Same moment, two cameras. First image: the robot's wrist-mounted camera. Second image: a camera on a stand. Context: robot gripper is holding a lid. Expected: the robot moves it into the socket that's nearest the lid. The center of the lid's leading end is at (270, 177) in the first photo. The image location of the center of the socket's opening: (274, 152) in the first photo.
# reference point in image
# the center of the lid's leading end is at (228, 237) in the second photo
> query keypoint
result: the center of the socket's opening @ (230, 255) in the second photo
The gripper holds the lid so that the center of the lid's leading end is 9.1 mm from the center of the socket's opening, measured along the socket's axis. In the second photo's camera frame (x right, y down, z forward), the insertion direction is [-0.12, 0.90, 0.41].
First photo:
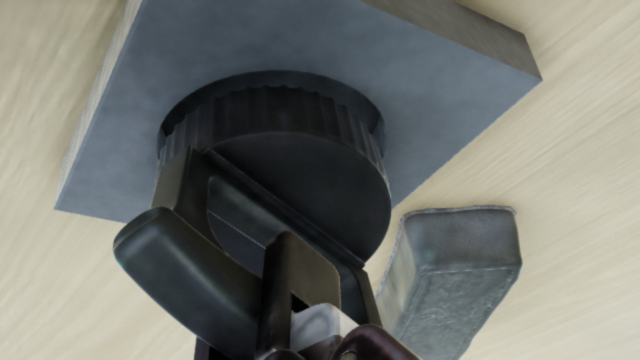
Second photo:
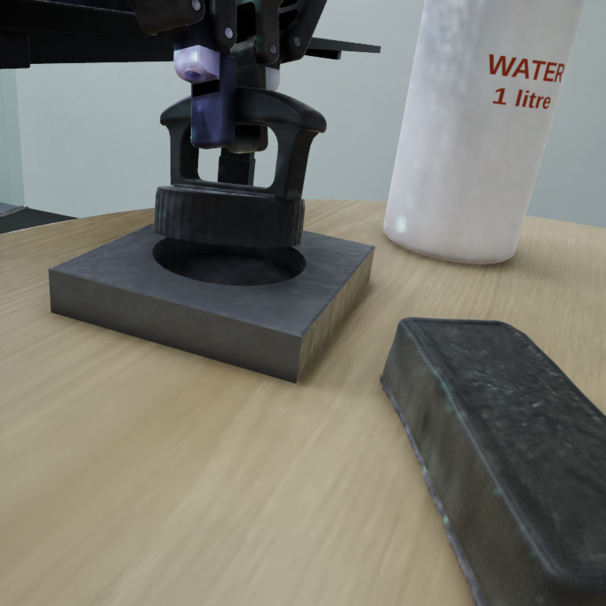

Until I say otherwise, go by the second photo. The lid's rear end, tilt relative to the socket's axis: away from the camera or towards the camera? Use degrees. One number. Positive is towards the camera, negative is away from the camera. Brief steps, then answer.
If it were straight, the lid would be seen about 71° from end-on
It's seen about 84° from end-on
Its rear end leans 84 - 71 = 13° away from the camera, so its leading end points towards the camera
Final answer: -13

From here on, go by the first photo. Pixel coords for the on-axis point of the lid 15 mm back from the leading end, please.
(273, 211)

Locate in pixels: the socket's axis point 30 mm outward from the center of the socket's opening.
(279, 233)

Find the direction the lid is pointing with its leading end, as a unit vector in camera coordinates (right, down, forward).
[-0.10, -0.66, 0.74]

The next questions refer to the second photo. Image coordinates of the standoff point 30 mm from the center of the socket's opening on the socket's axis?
(235, 193)

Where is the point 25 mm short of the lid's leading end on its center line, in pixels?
(232, 183)

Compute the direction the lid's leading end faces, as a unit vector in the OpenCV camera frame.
[-0.09, 0.98, 0.20]

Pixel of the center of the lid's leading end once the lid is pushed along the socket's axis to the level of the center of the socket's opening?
(227, 255)

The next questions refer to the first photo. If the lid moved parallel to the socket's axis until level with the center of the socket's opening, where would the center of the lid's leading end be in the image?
(269, 154)
